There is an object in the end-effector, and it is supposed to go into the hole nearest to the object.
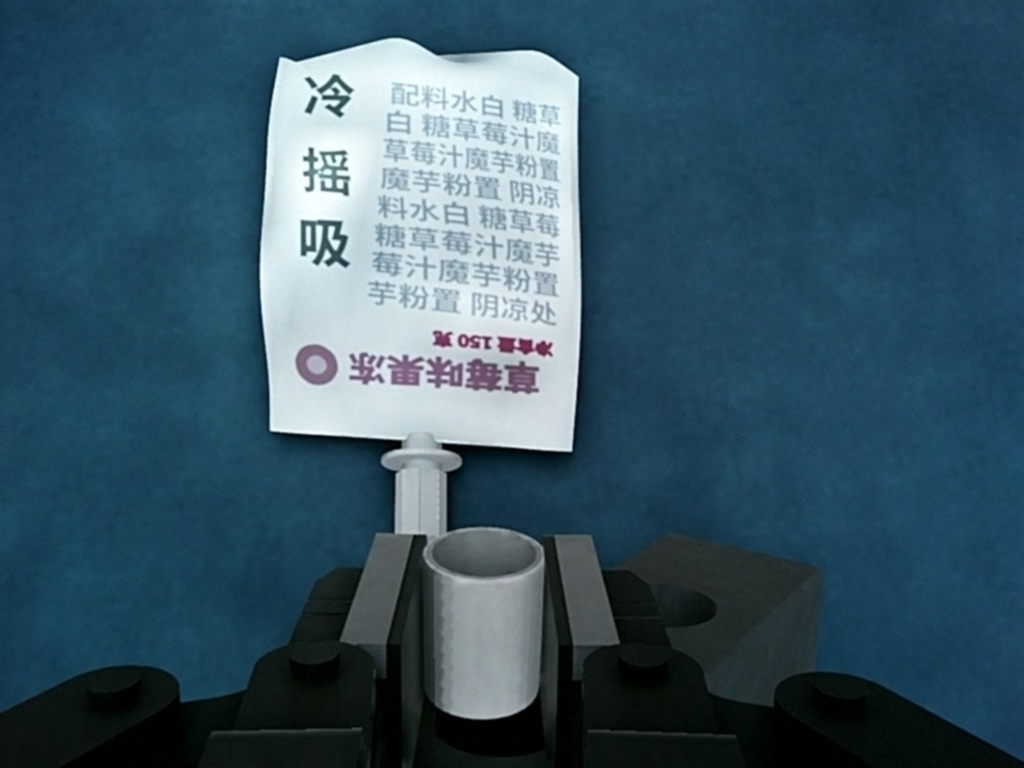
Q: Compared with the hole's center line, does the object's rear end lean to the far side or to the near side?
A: Near side
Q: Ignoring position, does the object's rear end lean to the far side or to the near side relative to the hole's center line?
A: Near side
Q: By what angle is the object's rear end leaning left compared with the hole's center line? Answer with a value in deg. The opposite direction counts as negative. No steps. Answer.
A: 0
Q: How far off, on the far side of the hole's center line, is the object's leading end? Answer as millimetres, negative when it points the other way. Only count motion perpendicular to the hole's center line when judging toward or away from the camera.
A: -8
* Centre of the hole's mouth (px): (499, 721)
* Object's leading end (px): (481, 687)
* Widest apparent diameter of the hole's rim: 135 px
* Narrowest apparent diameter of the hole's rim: 68 px
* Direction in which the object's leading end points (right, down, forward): [-0.03, 0.95, 0.30]
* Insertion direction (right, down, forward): [-0.02, 0.98, 0.22]
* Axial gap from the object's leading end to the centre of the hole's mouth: 10 mm
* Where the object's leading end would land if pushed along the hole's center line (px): (480, 751)
